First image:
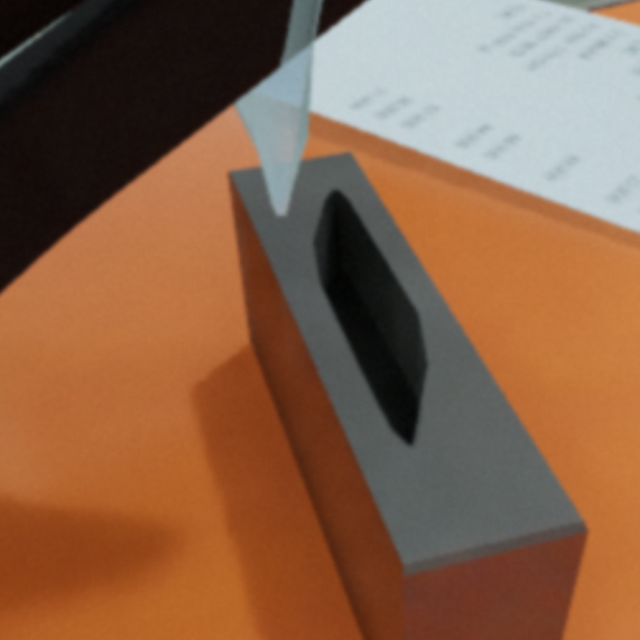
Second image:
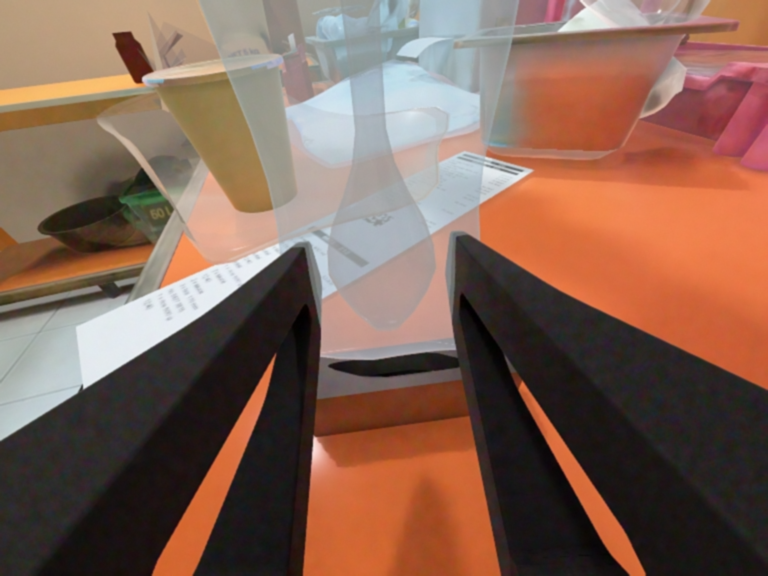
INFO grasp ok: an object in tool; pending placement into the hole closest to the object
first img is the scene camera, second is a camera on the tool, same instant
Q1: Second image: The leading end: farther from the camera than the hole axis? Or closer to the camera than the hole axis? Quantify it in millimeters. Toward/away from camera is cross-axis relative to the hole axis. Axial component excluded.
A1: closer, 11 mm

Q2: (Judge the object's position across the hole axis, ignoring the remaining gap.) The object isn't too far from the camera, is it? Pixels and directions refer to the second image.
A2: No, it isn't.

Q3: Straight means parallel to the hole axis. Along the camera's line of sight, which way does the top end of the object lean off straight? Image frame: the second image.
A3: Away from the camera

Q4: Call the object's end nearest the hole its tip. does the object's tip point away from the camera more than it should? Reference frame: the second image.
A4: no
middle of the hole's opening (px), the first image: [368, 298]
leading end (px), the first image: [247, 98]
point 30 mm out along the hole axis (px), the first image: [363, 9]
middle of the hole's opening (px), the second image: [400, 363]
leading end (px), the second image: [389, 353]
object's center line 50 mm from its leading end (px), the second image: [372, 154]
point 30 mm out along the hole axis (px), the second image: [395, 303]
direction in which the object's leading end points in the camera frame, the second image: [0.07, 0.86, 0.50]
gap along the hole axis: 22 mm
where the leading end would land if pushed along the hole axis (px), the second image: [393, 393]
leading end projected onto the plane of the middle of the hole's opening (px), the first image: [269, 298]

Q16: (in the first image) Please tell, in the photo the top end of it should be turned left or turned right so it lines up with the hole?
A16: left
